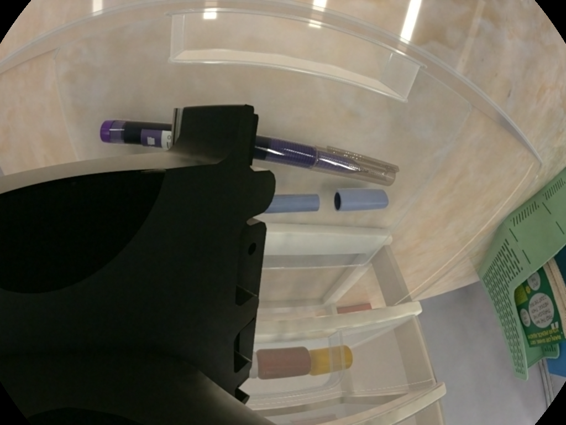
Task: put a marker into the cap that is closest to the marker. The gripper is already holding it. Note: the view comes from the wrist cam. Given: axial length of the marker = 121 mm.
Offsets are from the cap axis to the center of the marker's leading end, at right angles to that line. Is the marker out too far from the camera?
No
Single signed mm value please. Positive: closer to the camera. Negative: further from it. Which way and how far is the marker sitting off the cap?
5
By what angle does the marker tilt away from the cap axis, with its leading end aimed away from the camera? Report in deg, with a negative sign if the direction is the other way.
7.3
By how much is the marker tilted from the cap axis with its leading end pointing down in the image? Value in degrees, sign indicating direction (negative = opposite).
0.4
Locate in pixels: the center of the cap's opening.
(337, 201)
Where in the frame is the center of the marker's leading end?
(316, 202)
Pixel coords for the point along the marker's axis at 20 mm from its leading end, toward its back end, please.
(278, 203)
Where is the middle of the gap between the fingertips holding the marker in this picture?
(87, 216)
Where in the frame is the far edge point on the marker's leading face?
(312, 202)
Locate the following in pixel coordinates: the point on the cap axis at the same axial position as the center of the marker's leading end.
(313, 202)
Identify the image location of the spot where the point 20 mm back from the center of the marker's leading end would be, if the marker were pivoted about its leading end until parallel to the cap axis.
(277, 204)
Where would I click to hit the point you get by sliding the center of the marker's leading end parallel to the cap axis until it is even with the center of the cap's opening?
(340, 201)
